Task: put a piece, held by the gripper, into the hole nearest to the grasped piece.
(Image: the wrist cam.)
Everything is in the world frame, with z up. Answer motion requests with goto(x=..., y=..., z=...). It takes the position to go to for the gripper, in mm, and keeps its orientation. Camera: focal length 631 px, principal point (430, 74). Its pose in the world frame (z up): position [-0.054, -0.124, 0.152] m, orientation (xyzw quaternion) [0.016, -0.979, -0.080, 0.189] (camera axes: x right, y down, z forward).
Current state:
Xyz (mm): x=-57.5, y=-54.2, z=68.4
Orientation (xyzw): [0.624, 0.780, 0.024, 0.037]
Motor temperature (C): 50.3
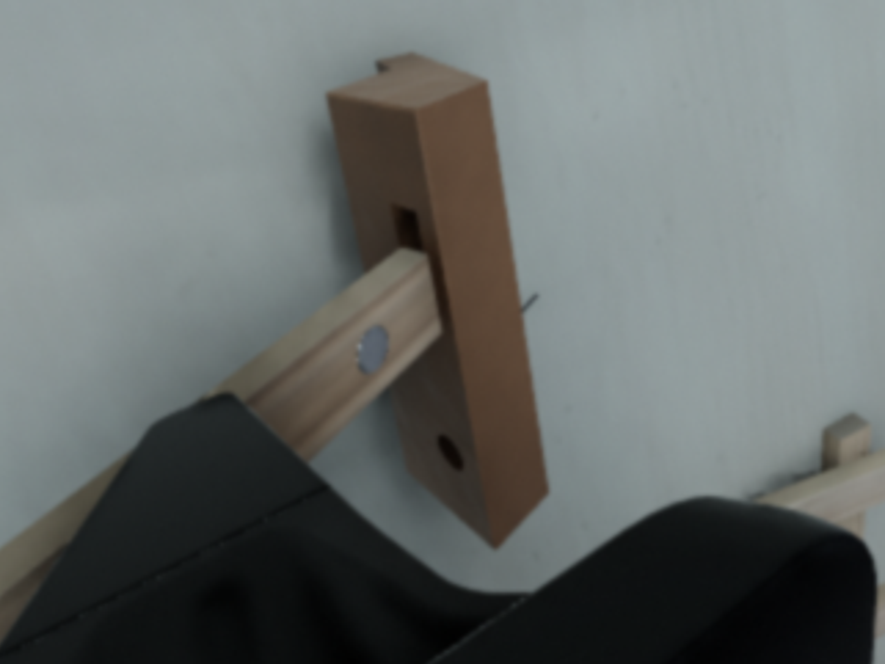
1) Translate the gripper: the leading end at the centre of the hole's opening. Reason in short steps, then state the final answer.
Now at x=-57.5, y=-54.2, z=68.4
Move by x=1.4, y=-6.8, z=-3.8
x: -57.5 + 1.4 = -56.1
y: -54.2 - 6.8 = -61.0
z: 68.4 - 3.8 = 64.6
Answer: goto(x=-56.1, y=-61.0, z=64.6)
